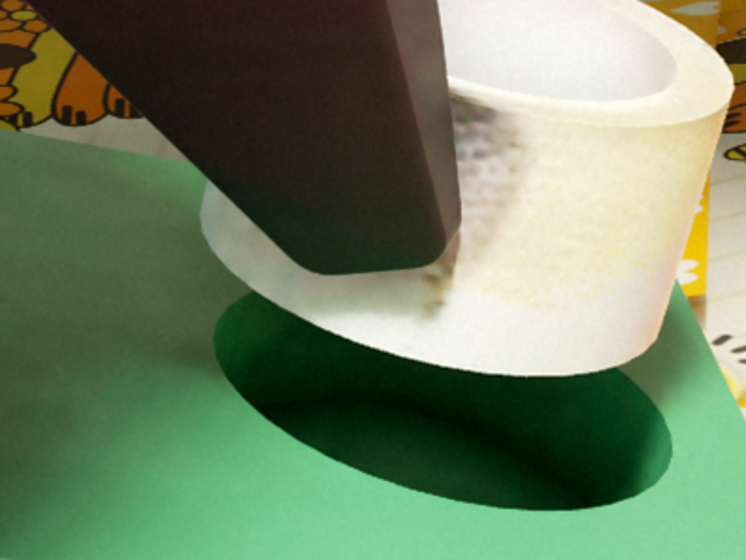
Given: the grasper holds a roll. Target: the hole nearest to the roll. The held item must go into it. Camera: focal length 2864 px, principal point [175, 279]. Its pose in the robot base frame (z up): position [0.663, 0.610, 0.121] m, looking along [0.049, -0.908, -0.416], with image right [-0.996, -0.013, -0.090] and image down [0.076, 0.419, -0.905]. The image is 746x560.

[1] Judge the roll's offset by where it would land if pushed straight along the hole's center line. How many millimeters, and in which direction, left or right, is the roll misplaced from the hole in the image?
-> 3.4 mm, left
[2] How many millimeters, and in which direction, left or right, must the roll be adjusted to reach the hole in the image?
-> 3.4 mm, right
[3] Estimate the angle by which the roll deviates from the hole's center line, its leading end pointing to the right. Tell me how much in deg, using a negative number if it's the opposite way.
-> 0.7
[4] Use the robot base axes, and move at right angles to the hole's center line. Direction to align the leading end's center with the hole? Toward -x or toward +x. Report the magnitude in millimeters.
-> 3.3 mm -x
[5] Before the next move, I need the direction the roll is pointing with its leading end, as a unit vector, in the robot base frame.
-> [0.29, 0.00, -0.96]
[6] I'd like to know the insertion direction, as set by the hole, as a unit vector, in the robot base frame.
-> [0.30, 0.00, -0.95]
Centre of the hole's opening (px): [443, 386]
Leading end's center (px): [430, 261]
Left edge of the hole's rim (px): [216, 321]
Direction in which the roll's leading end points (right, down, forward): [-0.20, 0.89, 0.41]
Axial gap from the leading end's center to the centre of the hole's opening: 9.6 mm
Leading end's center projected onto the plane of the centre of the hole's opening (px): [398, 375]
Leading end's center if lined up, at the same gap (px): [476, 272]
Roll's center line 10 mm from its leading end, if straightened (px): [465, 137]
